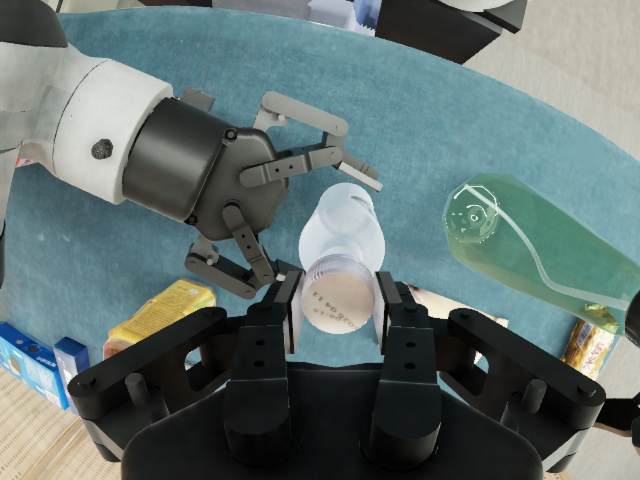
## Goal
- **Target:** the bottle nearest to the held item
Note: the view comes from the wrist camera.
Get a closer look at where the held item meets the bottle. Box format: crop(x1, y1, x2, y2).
crop(300, 220, 420, 340)
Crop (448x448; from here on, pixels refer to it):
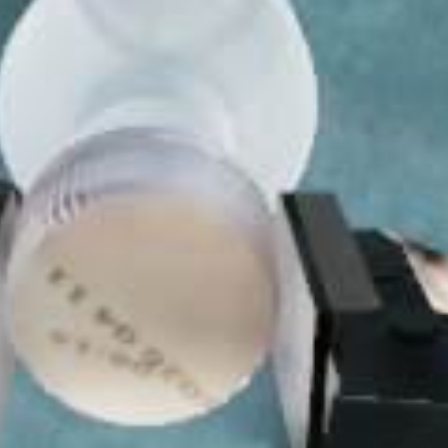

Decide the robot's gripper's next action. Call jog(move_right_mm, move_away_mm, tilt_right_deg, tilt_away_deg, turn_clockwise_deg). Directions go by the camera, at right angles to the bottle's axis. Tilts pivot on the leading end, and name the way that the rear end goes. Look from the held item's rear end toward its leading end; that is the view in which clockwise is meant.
jog(-0.3, 0.6, -1, -3, 0)

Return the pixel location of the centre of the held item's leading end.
(145,247)

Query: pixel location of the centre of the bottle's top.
(148,180)

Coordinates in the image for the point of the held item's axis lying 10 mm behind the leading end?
(144,283)

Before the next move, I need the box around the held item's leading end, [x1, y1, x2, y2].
[15, 125, 274, 358]

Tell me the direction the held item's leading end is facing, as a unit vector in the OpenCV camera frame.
[0.06, -0.30, 0.95]

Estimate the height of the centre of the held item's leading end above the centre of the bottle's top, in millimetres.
27.5 mm

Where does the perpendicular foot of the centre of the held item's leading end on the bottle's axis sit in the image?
(142,251)

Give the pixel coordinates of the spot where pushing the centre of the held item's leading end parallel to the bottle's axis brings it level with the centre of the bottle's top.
(150,176)

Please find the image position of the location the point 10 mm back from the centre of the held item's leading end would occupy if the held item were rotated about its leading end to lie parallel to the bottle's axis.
(142,279)

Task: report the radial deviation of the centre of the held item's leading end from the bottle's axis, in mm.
0.6 mm
